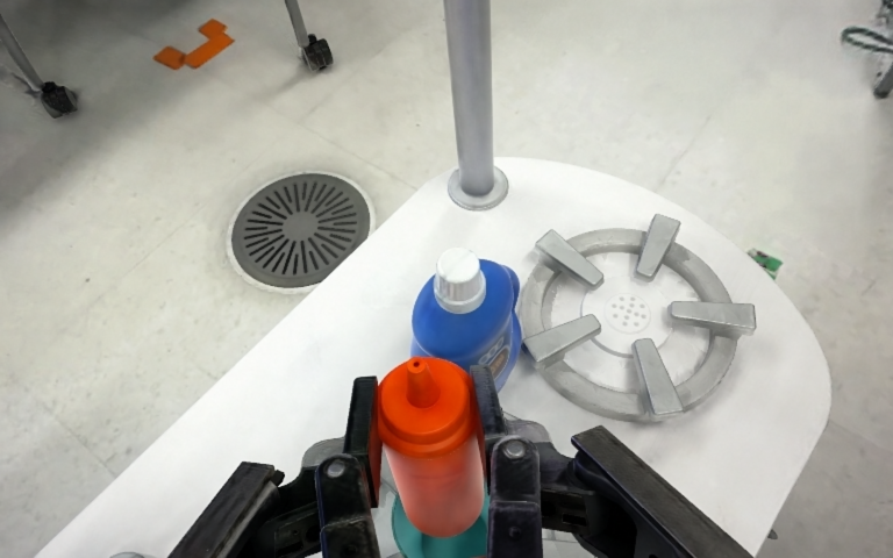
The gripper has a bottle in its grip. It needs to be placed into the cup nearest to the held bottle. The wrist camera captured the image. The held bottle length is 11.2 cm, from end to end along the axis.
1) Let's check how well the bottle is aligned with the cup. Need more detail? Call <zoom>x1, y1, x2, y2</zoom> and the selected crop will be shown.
<zoom>340, 318, 580, 558</zoom>
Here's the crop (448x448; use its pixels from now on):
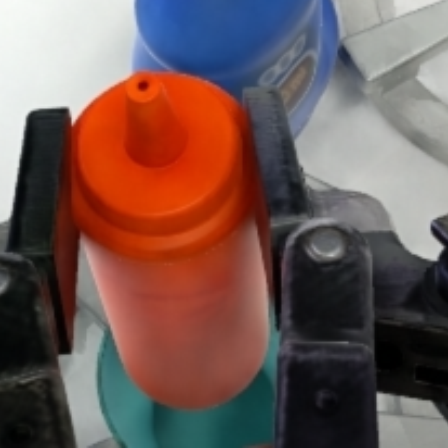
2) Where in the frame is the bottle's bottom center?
(193, 332)
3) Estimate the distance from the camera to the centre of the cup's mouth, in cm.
28.2 cm
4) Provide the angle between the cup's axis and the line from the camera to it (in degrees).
11°
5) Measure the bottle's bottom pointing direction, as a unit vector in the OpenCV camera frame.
[0.06, 0.62, 0.78]
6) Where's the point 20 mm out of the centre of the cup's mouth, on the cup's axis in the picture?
(195, 351)
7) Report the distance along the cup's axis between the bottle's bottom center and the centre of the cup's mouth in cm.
Can't tell exactly when looking along the axis: roughly 0.00 to 1.50 cm. A side view would help.
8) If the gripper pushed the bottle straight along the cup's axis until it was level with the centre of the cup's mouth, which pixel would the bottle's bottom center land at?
(194, 335)
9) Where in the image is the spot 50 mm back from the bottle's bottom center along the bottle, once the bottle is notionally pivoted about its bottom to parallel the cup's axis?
(175, 276)
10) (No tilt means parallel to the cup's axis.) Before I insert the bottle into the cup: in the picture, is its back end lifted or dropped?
Lifted
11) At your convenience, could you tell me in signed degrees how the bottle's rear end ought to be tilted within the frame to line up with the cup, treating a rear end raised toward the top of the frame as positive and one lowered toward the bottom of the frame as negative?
-7°
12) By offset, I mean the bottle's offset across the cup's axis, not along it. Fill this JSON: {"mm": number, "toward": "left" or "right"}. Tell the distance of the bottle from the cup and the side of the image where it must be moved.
{"mm": 1.7, "toward": "right"}
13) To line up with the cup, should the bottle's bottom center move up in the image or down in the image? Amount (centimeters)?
down, 0.75 cm
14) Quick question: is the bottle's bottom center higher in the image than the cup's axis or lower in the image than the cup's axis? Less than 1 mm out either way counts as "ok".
higher
